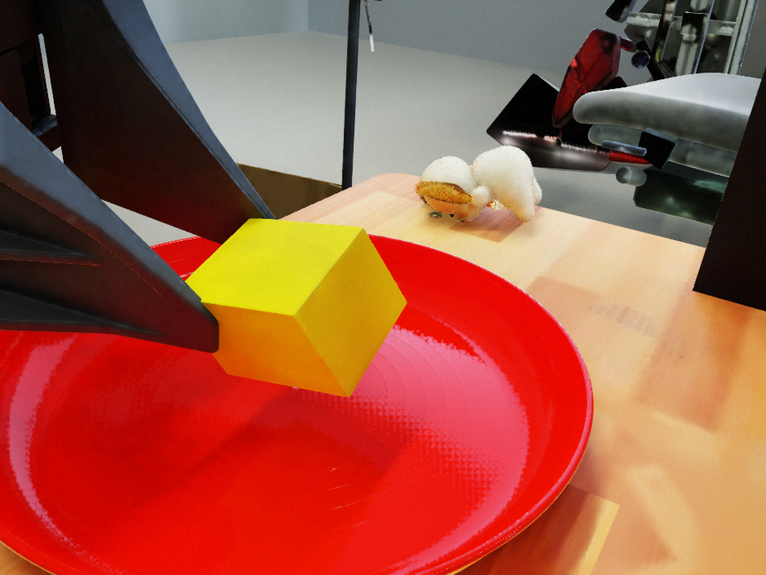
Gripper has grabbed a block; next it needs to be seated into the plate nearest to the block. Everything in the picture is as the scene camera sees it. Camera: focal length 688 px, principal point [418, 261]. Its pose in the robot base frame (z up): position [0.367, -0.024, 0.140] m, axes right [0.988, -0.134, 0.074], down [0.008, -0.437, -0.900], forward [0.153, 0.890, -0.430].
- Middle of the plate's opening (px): [293, 345]
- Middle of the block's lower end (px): [319, 337]
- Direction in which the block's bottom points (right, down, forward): [0.15, 0.82, 0.56]
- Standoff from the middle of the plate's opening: 10.5 mm
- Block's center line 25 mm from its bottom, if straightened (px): [321, 259]
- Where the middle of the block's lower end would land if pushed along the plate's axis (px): [319, 367]
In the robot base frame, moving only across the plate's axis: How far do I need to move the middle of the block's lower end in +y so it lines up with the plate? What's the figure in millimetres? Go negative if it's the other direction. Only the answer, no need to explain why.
12.0
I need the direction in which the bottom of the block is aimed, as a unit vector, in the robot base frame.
[0.24, 0.12, -0.96]
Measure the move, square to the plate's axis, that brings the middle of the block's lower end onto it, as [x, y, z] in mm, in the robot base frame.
[-7.8, 12.0, 0.0]
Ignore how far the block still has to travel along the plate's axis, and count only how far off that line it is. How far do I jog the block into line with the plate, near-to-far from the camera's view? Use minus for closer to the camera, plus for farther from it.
+12.0 mm
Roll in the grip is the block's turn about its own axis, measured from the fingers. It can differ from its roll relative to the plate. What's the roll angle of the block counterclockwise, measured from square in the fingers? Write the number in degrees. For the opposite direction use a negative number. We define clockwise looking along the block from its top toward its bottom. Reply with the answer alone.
-6
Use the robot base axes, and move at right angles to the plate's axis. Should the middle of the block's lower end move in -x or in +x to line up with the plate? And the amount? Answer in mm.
-x, 7.8 mm
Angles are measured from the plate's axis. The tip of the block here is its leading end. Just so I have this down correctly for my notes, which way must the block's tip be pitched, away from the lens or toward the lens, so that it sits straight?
Toward
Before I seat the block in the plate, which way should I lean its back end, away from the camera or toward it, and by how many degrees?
Away from the camera, by 7 degrees.
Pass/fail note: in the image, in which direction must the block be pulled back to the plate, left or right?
Left
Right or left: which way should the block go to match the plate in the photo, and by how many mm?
Left, 7.7 mm
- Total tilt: 15 degrees
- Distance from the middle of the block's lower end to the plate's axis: 14.3 mm
